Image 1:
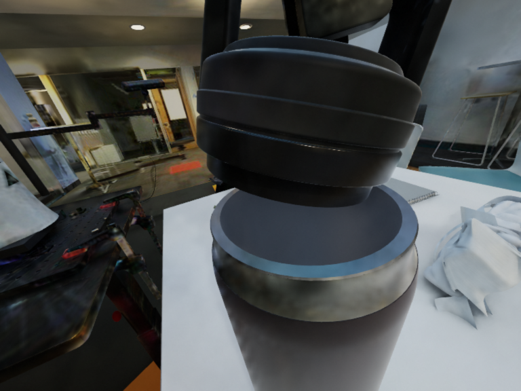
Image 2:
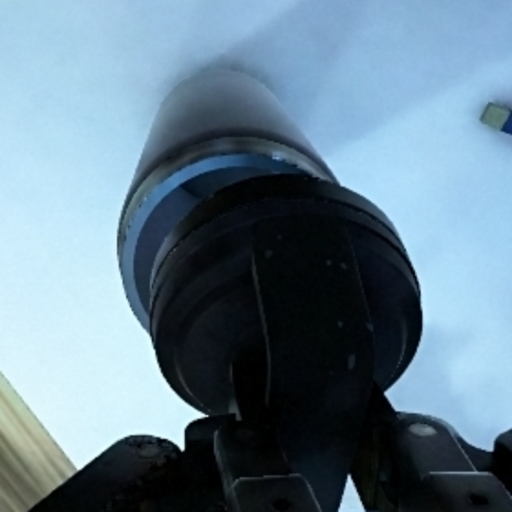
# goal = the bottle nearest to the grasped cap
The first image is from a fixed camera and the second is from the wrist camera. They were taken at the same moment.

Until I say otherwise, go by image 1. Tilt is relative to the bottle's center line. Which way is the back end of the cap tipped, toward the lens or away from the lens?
Away from the lens
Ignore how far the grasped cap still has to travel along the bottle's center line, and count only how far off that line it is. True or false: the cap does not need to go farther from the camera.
True
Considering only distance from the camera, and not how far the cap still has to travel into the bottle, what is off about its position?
It is too far from the camera
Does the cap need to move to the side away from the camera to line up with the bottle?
No
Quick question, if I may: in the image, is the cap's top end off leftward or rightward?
It is off 16° rightward.
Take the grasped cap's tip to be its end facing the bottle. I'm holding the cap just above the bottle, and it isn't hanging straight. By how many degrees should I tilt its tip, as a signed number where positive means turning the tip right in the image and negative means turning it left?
16°
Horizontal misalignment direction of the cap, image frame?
left
